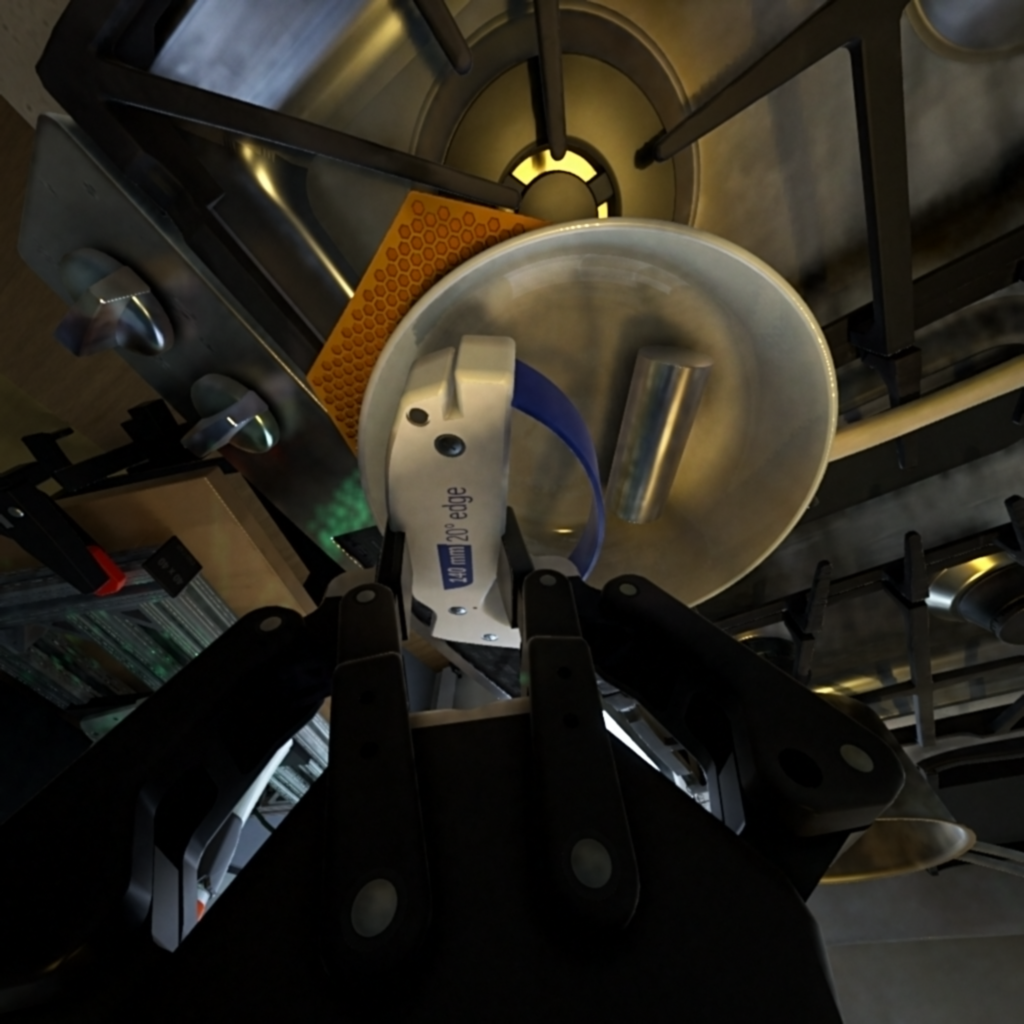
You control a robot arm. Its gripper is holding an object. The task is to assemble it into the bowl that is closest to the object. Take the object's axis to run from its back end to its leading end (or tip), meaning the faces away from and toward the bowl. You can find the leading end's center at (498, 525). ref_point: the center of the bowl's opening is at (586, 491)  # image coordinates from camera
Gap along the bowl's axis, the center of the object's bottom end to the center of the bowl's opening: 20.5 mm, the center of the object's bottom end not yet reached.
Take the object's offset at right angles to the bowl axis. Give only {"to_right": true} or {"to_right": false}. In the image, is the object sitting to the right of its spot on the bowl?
{"to_right": false}
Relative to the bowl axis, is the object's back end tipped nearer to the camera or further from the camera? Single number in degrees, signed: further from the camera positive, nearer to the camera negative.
14
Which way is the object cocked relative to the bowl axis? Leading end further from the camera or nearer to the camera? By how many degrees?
14° nearer
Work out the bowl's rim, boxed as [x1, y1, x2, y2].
[363, 229, 826, 628]
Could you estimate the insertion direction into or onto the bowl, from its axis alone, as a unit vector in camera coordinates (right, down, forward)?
[0.01, -0.60, 0.80]
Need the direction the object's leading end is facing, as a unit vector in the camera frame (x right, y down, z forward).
[0.03, -0.78, 0.63]
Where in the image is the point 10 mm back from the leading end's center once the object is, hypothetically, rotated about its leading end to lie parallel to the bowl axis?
(497, 544)
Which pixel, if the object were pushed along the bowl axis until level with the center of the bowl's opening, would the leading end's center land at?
(500, 493)
